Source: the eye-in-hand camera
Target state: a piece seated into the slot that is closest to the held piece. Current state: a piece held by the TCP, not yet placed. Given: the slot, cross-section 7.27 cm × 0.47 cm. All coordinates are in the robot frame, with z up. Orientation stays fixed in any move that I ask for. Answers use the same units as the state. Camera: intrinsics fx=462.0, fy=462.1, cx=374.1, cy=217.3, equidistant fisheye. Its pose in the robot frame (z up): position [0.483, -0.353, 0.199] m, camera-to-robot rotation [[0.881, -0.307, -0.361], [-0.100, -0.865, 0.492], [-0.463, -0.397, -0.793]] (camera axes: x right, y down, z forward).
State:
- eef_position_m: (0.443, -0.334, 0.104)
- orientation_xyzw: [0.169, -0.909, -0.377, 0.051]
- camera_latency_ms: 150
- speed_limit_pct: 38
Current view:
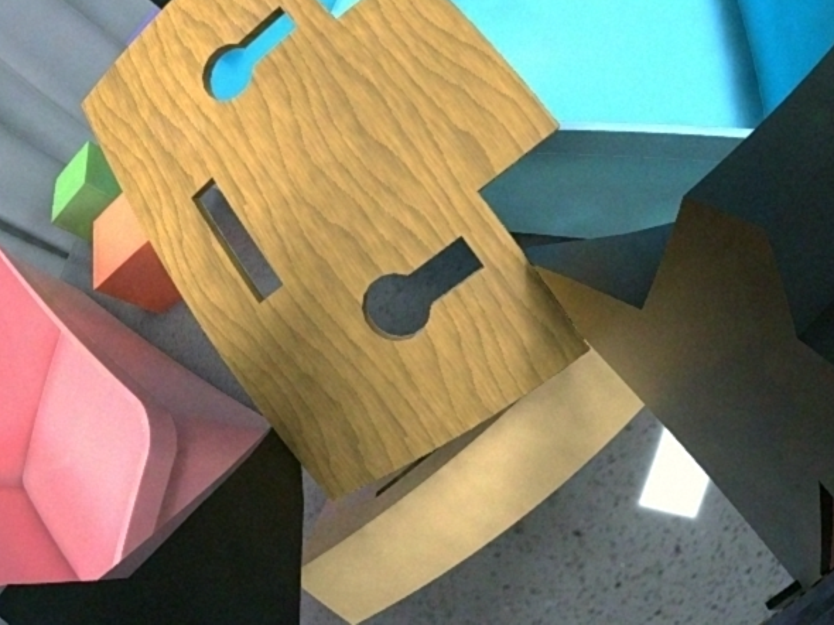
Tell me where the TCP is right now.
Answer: (0.443, -0.334, 0.104)
